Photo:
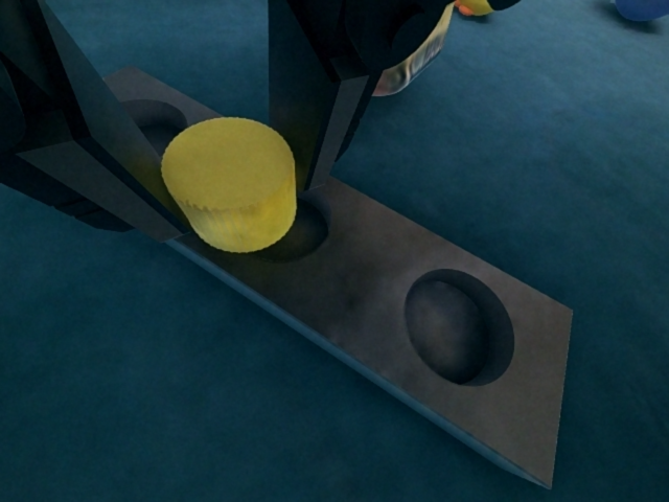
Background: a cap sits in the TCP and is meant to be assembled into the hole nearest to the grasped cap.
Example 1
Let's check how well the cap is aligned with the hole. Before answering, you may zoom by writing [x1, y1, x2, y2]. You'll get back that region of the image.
[110, 60, 390, 340]
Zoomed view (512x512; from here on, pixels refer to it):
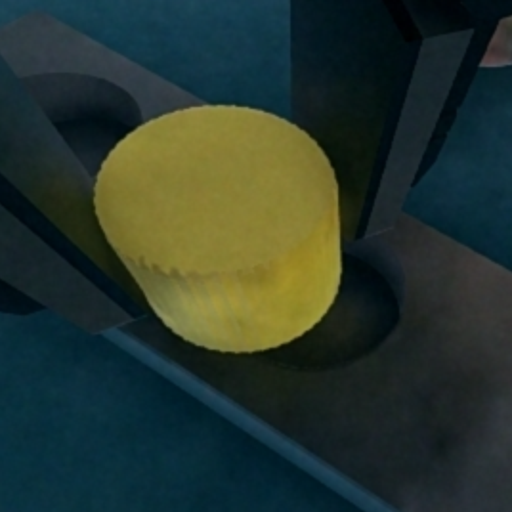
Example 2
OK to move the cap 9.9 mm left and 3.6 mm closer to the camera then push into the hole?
No. That move goes the wrong way. Move the cap 9.9 mm right and 3.6 mm closer to the camera. Then push it straight in.
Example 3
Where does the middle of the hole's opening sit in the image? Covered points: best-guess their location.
(313, 283)
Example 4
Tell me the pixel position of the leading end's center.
(248, 271)
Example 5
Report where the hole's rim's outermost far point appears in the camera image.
(296, 213)
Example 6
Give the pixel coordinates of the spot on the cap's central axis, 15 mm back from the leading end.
(227, 205)
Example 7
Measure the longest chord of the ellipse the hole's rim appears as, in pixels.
191 px
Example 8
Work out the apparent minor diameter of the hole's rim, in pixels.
156 px
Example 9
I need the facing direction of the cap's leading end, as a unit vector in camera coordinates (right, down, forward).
[-0.12, 0.44, 0.89]
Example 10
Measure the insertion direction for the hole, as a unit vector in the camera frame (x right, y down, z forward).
[-0.12, 0.45, 0.89]
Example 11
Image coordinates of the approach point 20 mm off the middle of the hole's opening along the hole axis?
(303, 195)
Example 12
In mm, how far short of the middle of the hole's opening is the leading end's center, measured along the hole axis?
1.4 mm
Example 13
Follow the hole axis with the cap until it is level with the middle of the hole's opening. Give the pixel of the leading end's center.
(249, 276)
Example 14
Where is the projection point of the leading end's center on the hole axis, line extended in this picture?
(312, 278)
